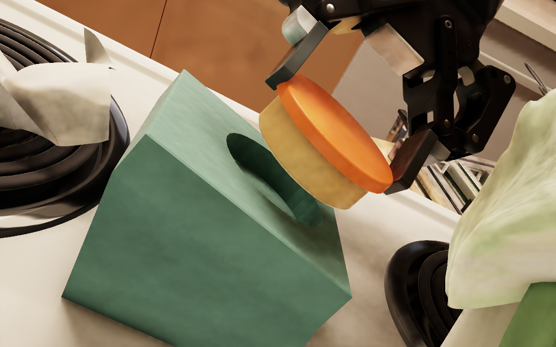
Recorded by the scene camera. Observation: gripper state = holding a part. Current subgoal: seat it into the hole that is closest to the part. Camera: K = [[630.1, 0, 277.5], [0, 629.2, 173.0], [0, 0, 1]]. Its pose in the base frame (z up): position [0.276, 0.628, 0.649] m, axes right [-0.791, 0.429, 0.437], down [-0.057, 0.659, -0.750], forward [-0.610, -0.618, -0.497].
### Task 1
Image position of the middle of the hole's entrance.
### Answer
[275, 178]
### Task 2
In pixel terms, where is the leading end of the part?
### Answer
[304, 161]
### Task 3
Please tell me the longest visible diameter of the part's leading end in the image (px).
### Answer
128 px
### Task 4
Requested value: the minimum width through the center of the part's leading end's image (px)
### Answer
38 px
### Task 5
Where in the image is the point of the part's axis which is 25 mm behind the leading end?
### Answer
[338, 129]
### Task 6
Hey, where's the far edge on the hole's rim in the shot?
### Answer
[287, 166]
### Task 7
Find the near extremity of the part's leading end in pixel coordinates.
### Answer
[289, 176]
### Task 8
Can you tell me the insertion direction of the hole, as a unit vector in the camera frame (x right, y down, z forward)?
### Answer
[-0.67, 0.69, 0.27]
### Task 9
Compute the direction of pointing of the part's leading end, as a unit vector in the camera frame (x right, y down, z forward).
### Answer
[-0.68, 0.65, 0.34]
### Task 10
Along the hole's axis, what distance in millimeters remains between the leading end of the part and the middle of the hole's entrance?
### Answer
20.2 mm
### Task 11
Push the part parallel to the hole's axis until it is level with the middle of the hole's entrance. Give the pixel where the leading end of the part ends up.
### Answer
[278, 187]
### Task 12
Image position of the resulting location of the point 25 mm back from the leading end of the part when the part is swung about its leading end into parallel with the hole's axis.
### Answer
[337, 127]
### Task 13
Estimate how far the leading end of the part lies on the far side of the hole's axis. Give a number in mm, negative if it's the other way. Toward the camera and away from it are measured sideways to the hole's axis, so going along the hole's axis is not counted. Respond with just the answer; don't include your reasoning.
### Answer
-9.0
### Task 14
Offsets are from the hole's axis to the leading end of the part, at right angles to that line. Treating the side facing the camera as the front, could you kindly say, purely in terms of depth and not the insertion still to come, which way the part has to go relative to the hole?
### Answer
Toward the back
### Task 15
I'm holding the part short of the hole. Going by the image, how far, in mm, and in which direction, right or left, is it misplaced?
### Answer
4.4 mm, right
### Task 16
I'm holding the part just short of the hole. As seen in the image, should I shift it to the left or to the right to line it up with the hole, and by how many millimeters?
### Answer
To the left, 4.4 mm
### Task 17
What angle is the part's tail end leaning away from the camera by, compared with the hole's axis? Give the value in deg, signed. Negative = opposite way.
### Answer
-3.9
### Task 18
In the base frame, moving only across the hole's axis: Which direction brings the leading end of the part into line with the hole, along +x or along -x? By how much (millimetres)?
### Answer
-x, 3.9 mm
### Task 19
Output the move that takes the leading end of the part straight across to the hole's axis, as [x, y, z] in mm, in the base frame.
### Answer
[-3.9, -9.1, -1.3]
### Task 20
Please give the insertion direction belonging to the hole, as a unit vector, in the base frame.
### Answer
[0.32, 0.00, -0.95]
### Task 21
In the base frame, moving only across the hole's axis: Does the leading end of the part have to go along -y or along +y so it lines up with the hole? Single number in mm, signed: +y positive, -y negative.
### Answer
-9.1
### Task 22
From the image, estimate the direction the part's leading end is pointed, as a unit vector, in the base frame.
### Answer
[0.30, -0.08, -0.95]
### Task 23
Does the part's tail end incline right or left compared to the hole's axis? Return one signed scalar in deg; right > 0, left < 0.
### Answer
2.5
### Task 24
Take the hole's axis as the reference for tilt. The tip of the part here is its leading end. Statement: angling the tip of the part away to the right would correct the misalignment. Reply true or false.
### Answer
true
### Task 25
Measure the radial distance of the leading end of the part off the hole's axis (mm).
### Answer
10.0 mm
